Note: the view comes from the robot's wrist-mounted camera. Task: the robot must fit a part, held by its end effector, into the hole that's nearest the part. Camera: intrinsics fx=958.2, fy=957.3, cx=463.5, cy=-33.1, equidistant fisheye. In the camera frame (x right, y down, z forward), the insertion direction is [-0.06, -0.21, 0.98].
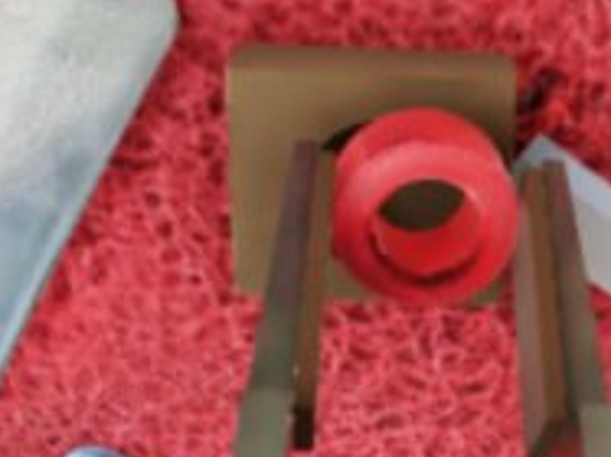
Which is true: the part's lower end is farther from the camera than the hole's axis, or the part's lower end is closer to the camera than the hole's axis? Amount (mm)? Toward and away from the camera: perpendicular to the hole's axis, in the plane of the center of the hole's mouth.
closer, 4.7 mm

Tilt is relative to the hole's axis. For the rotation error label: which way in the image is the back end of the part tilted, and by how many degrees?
Right, 5°

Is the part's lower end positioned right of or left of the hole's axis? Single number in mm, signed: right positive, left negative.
5.7

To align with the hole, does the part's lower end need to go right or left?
left

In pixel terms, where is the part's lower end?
(418, 189)

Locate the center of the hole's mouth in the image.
(386, 200)

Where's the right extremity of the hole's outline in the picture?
(473, 201)

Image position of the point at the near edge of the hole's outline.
(386, 120)

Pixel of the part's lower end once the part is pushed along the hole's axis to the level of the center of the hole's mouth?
(417, 177)
